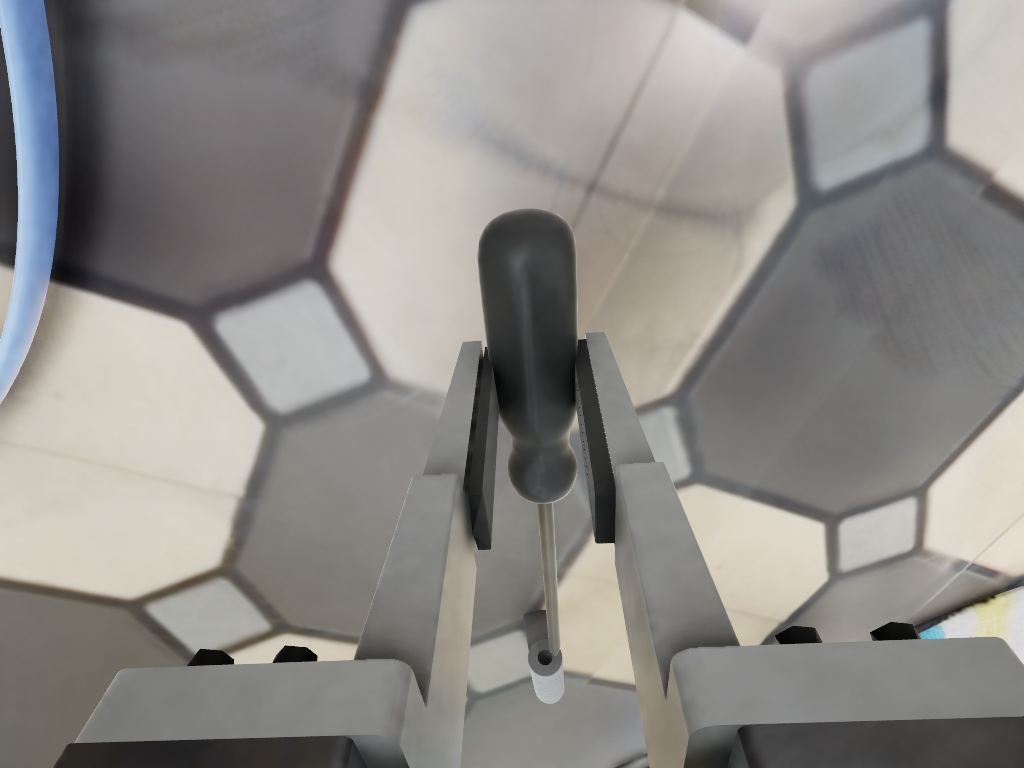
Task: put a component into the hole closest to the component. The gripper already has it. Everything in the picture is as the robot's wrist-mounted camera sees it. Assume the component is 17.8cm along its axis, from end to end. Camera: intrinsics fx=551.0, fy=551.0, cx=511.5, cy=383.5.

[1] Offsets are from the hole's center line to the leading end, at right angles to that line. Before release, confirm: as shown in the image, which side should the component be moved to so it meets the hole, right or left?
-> Left

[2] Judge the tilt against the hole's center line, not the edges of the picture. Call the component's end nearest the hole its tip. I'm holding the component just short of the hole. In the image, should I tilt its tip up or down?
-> Up
